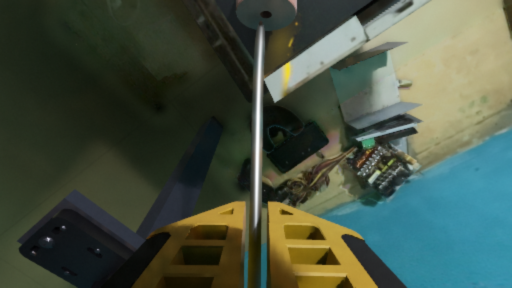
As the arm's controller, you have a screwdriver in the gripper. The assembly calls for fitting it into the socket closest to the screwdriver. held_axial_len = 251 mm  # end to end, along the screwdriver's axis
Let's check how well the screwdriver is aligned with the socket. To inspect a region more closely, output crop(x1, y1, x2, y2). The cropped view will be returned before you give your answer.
crop(220, 0, 320, 100)
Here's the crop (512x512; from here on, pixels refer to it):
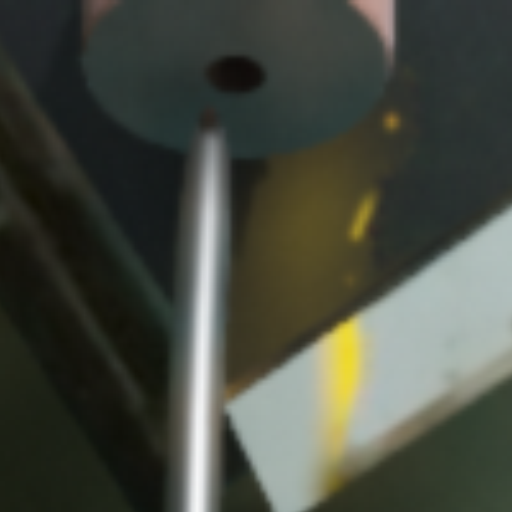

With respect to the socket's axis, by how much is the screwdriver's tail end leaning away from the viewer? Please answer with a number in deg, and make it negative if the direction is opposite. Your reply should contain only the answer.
-12

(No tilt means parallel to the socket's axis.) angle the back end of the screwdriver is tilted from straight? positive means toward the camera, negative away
+12°

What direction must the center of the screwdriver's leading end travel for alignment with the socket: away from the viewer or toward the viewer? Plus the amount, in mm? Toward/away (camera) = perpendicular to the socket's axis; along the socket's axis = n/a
2 mm toward

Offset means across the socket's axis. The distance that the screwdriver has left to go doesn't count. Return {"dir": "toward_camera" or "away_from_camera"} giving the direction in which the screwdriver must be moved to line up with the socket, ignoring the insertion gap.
{"dir": "toward_camera"}

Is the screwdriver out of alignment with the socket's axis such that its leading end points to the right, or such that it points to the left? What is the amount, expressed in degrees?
1° left
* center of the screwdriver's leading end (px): (209, 111)
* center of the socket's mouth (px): (235, 75)
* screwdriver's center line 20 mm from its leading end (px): (205, 285)
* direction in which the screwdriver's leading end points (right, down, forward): [0.03, -0.96, 0.28]
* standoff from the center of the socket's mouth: 3 mm
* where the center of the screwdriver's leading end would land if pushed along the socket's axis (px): (210, 84)
